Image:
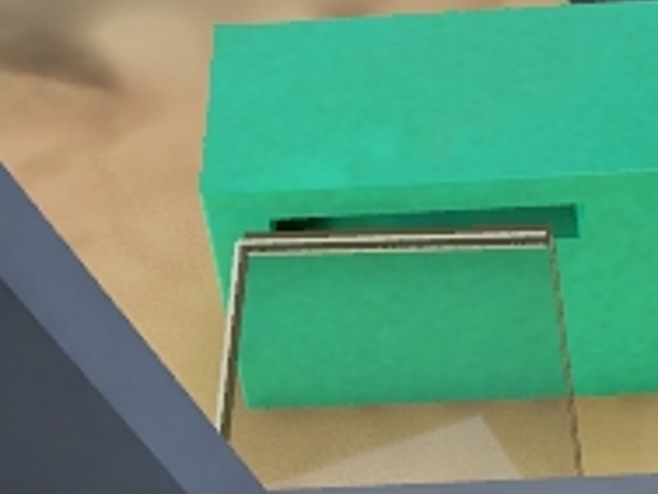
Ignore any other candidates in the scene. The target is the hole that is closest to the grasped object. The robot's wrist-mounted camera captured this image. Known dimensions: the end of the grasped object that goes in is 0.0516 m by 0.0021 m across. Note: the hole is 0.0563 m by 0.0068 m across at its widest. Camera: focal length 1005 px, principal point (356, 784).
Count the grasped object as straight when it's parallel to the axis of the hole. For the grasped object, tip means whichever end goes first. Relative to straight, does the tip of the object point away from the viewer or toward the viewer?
away

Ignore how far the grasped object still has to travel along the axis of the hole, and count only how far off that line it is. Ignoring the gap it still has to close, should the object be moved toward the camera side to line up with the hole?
No

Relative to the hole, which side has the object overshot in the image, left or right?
Left
